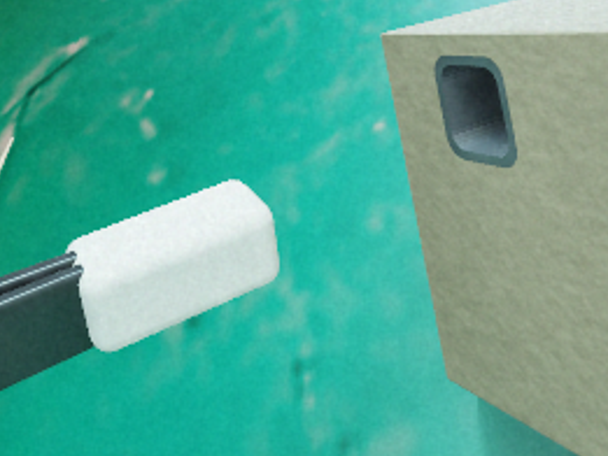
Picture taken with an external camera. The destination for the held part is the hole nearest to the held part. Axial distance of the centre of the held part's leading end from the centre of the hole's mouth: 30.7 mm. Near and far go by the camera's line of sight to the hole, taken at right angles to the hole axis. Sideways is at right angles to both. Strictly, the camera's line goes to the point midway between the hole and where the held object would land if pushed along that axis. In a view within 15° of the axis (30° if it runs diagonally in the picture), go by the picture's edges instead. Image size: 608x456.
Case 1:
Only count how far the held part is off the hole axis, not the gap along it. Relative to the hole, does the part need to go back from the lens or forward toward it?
Back from the lens, 2.6 mm.
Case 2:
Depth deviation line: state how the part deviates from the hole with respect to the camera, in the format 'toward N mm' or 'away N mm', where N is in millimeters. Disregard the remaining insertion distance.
toward 2.6 mm
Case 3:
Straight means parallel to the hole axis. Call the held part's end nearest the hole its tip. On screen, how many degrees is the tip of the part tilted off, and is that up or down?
3°, up
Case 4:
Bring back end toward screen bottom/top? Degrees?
Toward screen top, 3°
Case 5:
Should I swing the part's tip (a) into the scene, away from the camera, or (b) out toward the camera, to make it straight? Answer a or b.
a
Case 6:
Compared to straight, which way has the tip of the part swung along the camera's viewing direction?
Toward the camera
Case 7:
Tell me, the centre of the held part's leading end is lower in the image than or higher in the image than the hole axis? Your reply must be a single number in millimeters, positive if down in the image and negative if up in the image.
+4.6
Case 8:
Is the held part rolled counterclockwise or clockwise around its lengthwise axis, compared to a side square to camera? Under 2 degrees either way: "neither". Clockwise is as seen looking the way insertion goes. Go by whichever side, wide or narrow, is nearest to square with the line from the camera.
Clockwise
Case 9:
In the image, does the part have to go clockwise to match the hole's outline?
No.
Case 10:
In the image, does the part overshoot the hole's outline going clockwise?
Yes.
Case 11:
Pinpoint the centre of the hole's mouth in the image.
(473, 109)
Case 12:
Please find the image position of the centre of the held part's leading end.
(263, 224)
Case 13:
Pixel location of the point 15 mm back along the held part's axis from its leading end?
(120, 283)
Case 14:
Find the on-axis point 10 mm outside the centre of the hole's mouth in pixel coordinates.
(404, 131)
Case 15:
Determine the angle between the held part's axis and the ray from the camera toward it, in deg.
72
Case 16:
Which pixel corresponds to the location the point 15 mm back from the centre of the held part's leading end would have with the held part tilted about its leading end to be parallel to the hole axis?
(118, 273)
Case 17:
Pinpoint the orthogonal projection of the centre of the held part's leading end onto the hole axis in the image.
(240, 182)
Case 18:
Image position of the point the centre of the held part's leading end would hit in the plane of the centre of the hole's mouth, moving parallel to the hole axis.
(501, 144)
